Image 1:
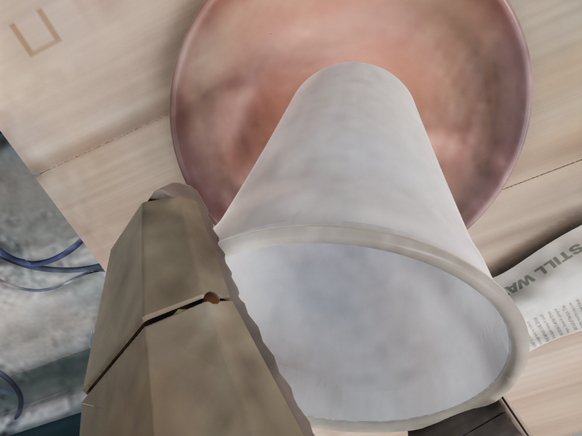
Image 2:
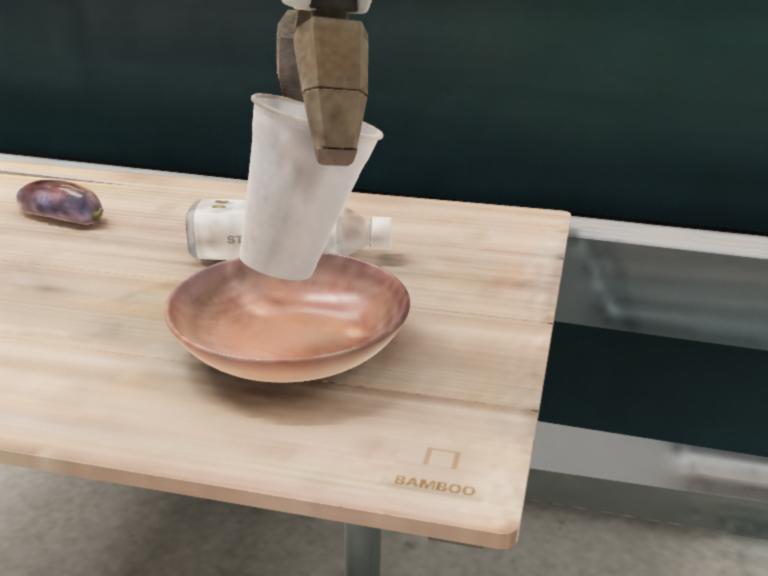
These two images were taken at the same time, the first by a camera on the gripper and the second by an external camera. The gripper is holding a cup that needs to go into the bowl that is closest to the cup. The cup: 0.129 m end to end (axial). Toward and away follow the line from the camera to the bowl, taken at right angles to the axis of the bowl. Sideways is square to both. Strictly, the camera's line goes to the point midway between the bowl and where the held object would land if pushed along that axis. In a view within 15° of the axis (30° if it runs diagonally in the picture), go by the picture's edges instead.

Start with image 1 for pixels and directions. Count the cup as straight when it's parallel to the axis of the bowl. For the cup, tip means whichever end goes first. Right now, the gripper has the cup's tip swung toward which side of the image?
Right
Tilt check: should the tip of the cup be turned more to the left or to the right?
left
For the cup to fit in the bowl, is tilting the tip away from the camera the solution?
Yes
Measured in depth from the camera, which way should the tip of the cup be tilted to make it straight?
Away from the camera
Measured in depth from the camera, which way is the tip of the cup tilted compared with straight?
Toward the camera
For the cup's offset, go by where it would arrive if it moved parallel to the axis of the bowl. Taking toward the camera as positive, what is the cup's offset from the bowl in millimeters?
18.5 mm
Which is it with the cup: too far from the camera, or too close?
Too close to the camera, 18.5 mm.
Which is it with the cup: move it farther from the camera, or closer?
Move it farther from the camera, 18.5 mm.
